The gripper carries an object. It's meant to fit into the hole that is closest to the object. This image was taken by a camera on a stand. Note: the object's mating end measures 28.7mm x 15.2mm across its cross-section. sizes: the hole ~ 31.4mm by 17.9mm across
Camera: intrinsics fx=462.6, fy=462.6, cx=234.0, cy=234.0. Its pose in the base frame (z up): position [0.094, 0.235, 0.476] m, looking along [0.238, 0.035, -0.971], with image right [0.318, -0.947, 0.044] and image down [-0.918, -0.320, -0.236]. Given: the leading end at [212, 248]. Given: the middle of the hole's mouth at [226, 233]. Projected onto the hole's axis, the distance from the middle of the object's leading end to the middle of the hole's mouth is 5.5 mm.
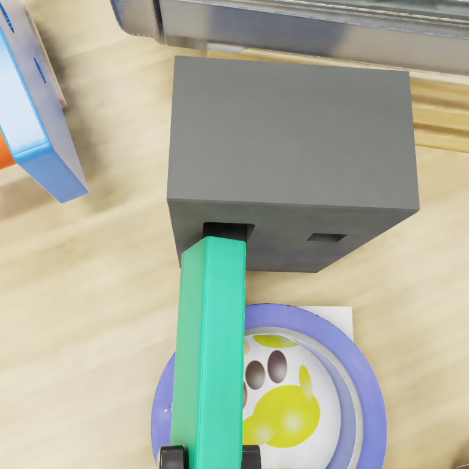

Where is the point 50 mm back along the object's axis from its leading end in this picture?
[206, 392]
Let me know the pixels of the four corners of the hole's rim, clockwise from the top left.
[203, 221], [256, 223], [246, 243], [201, 242]
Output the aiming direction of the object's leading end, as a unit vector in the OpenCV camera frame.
[0.03, -0.96, 0.29]
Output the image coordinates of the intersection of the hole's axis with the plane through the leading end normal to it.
[226, 248]
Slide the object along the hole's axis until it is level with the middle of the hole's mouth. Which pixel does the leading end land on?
[212, 233]
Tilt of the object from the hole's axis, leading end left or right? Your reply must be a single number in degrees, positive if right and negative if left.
1
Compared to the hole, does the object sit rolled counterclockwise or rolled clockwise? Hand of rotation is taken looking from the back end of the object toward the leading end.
Clockwise
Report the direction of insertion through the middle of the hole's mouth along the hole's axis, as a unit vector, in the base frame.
[0.95, 0.30, 0.00]
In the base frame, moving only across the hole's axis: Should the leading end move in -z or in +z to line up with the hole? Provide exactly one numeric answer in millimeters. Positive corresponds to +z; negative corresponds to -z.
-0.1
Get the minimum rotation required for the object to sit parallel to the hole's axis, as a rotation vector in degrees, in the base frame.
[1, -3, 1]
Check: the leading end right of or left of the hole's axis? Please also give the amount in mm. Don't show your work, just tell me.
Left, 5.2 mm
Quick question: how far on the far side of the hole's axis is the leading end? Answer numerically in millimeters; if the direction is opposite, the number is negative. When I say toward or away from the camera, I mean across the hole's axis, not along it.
-0.1
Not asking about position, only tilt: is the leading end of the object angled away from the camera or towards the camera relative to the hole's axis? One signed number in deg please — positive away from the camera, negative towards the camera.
3
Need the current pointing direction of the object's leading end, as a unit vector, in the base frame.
[0.96, 0.29, -0.06]
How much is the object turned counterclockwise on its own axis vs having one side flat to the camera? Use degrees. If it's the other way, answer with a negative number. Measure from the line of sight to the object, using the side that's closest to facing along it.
-21
